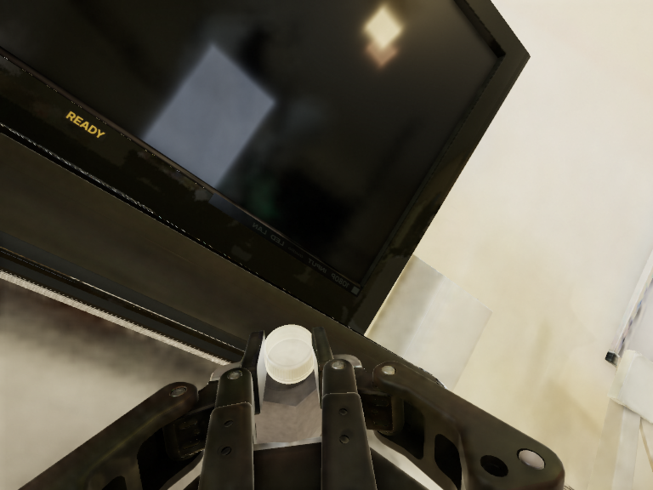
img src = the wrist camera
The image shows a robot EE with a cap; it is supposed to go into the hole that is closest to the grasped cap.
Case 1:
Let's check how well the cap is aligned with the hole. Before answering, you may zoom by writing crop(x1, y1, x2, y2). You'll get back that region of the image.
crop(230, 300, 360, 430)
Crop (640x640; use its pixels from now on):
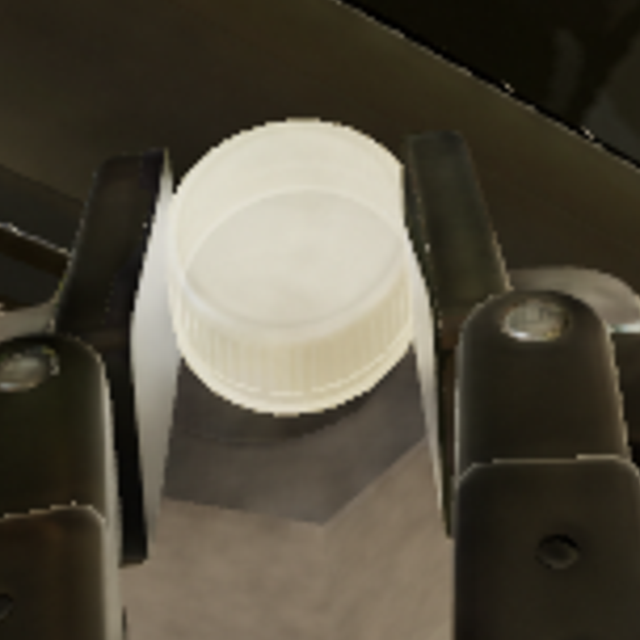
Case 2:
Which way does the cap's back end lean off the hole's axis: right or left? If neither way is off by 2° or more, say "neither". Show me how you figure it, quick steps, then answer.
Leading end at (298, 292)
10 mm back along its center line: (293, 238)
If it were straight, that would be at (294, 214)
The difference has a component of 2.4 px left
At about 9.74 px/mm, that's 2.4 / 9.74 = 0.2 mm
Its back end leans asin(0.2 / 10) = 1° that way, so its leading end points right
Answer: neither
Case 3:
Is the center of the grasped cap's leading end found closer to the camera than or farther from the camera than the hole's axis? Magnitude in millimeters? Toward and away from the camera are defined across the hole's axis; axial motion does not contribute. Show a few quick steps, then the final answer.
Leading end at (298, 292), hole at (270, 340)
Gap along the axis ≈ 8.1 mm
Pushed straight in, it lands at (301, 352)
Its miss has a component of 16.3 px closer to the camera
Scale that way ≈ 6.61 px/mm
Offset = 16.3 / 6.61 = 2.5 mm
Answer: 2.5 mm closer
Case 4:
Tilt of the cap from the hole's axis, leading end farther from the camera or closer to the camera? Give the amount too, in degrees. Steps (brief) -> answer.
Leading end at (298, 292)
10 mm back along its center line: (293, 238)
If it were straight, that would be at (294, 214)
The difference has a component of 19.4 px closer to the camera
At about 6.25 px/mm, that's 19.4 / 6.25 = 3.1 mm
Its back end leans asin(3.1 / 10) = 18° that way, so its leading end points farther from the camera
Answer: 18° farther
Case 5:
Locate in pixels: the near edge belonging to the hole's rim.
(274, 441)
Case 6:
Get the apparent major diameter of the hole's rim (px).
265
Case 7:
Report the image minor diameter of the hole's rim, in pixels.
186
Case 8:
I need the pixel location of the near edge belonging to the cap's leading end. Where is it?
(307, 413)
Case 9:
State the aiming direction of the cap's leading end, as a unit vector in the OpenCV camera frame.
[-0.02, 0.79, 0.61]
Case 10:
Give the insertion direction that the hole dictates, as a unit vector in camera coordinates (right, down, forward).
[0.00, 0.94, 0.34]
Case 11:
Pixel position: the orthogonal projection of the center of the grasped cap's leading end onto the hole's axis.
(266, 279)
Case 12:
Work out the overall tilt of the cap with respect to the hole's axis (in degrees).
18
